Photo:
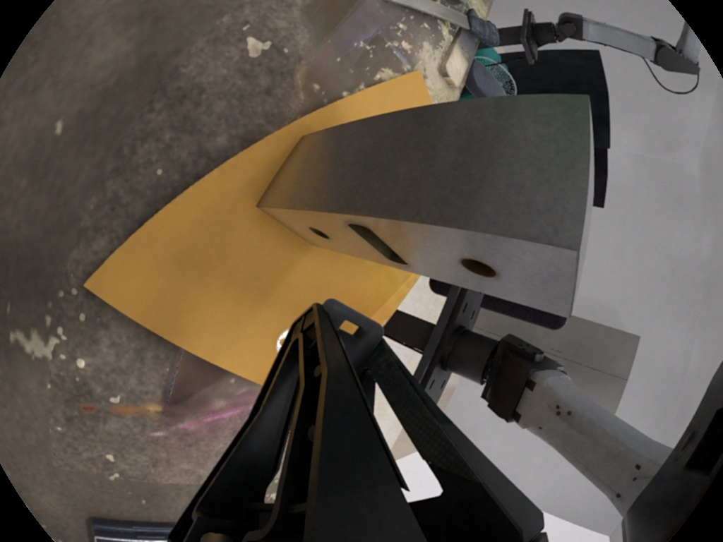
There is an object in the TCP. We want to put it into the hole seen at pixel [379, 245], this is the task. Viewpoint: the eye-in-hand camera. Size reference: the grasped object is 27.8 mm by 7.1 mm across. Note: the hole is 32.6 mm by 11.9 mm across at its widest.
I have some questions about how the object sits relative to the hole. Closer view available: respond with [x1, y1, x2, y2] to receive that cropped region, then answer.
[300, 130, 580, 410]
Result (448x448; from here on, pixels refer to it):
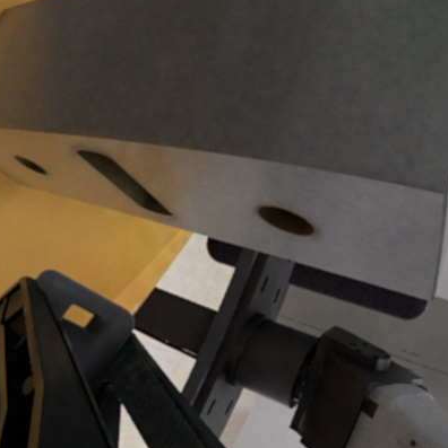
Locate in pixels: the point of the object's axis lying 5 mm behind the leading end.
(81, 312)
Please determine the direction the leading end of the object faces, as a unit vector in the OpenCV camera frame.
[0.59, -0.80, -0.09]
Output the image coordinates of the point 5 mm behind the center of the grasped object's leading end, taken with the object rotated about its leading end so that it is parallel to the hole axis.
(85, 315)
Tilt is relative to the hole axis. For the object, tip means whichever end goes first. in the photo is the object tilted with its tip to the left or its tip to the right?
right
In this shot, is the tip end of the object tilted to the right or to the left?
It's tilted to the right.
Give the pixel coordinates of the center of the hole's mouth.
(127, 185)
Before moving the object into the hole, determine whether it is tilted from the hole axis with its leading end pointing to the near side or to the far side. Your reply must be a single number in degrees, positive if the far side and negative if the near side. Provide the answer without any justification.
-14
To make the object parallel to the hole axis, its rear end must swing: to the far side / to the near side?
near side
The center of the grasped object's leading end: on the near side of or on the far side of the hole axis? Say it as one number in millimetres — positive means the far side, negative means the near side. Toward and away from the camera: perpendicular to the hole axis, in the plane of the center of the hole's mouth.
-17.8
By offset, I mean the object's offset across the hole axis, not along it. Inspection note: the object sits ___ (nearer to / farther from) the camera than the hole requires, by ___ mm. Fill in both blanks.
Nearer to, 17.8 mm
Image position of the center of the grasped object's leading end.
(96, 293)
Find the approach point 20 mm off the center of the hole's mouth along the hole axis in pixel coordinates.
(91, 257)
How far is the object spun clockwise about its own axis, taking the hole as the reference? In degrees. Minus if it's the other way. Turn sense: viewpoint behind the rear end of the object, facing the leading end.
-14
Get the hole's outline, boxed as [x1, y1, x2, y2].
[70, 148, 177, 218]
